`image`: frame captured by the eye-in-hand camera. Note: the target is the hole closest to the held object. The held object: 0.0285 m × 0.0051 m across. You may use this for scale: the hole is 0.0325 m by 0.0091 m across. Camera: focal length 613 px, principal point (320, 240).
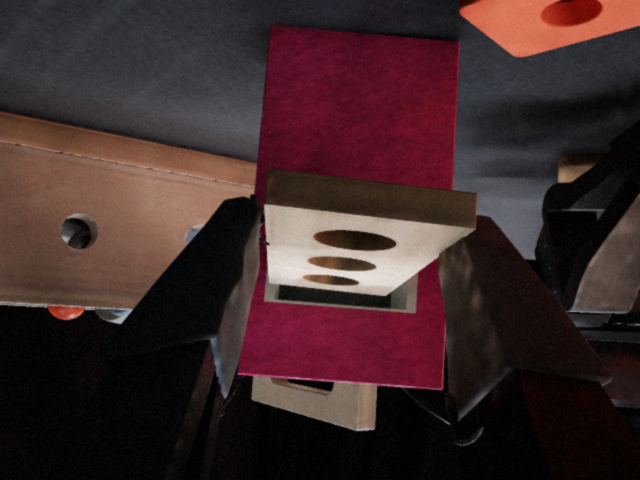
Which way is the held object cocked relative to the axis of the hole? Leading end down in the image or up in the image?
Down
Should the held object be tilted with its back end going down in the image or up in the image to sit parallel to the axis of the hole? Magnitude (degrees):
5 degrees down
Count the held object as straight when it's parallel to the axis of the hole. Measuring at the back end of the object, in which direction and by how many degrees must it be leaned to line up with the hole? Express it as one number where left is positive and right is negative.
+2°
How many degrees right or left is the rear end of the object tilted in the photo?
2° right.
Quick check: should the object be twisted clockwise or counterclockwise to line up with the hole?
counterclockwise
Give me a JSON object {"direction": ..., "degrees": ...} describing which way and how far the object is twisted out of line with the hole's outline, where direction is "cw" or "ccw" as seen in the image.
{"direction": "cw", "degrees": 2}
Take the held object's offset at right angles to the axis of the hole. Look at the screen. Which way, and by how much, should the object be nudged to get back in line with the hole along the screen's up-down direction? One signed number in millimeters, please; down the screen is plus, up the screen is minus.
+1 mm
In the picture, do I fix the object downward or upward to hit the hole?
Fix it downward in the picture.
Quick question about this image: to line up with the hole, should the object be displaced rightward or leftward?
It should be displaced rightward.
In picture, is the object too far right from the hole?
No
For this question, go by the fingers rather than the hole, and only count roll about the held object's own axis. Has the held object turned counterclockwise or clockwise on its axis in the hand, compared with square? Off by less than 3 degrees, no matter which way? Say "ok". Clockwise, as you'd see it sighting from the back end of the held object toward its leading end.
ok
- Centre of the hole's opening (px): (341, 286)
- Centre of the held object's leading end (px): (328, 279)
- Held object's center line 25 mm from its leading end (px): (338, 260)
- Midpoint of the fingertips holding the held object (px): (355, 229)
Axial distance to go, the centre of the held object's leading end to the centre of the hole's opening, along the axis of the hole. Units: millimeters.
Unclear from nearly end-on: roughly 0 to 6 mm. A look from the side would help.
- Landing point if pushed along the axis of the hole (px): (327, 280)
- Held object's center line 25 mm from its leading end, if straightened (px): (334, 270)
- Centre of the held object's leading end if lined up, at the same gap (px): (342, 285)
